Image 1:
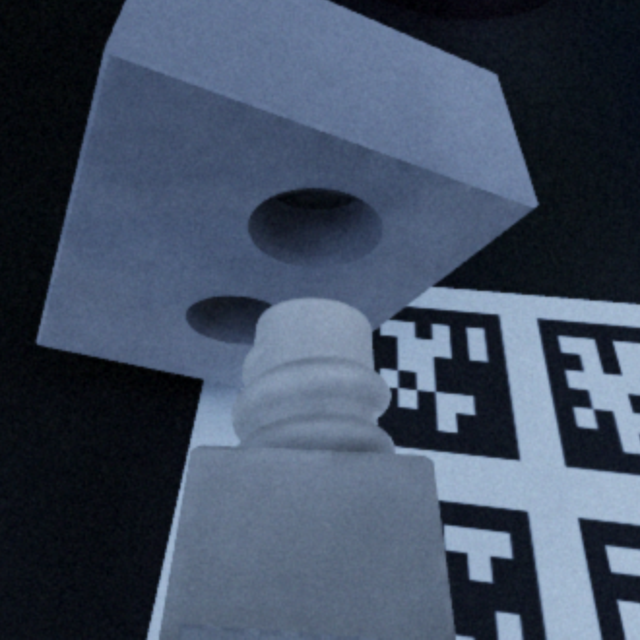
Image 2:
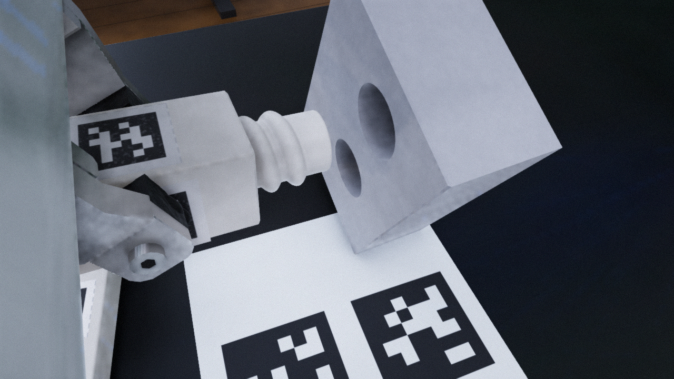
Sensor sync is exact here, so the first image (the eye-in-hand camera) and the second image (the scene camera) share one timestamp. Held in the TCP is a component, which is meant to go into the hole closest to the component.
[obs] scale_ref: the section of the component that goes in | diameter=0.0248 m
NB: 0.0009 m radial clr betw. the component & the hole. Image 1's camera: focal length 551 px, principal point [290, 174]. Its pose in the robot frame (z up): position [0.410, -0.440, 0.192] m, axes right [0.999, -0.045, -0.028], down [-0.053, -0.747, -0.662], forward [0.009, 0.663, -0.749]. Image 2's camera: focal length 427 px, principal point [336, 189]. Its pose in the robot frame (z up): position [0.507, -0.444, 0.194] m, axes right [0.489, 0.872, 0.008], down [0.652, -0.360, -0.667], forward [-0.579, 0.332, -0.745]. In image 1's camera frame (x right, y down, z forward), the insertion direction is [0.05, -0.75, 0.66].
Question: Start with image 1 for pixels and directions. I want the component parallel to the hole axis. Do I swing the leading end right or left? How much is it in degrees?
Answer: 0°

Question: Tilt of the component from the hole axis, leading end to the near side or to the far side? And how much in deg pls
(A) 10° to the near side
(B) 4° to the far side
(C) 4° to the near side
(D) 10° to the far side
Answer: B
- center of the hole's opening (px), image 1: [314, 231]
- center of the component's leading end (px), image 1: [313, 328]
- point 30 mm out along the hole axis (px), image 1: [311, 382]
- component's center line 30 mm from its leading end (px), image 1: [309, 525]
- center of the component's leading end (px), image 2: [320, 140]
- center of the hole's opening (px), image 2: [375, 122]
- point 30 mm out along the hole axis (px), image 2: [291, 146]
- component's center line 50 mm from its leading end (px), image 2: [158, 177]
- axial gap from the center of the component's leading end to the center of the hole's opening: 20.1 mm
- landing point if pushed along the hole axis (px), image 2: [375, 124]
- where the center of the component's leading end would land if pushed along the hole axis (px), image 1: [315, 233]
